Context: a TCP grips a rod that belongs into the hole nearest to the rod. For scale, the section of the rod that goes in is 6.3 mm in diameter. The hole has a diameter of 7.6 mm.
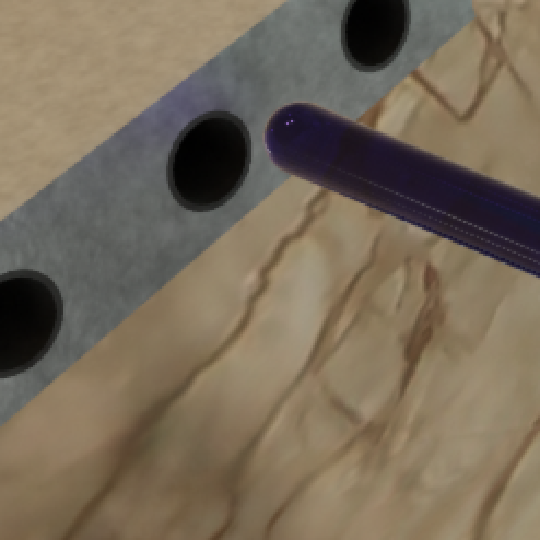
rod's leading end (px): (275, 127)

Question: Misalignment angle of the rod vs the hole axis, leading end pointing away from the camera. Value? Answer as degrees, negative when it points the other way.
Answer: -1

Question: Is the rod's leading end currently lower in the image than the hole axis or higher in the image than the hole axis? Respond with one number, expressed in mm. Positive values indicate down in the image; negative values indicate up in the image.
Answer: -5

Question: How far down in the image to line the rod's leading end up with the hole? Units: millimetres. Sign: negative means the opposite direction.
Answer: 5
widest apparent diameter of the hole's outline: 91 px
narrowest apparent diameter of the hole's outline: 68 px
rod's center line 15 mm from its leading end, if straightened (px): (417, 182)
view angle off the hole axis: 48°

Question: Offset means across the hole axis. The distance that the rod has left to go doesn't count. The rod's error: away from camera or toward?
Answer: Away from the camera.

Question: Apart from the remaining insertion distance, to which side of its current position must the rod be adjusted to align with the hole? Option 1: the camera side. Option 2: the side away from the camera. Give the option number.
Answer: 1
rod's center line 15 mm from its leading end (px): (417, 186)
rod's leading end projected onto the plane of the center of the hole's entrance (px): (254, 119)
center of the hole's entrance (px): (210, 161)
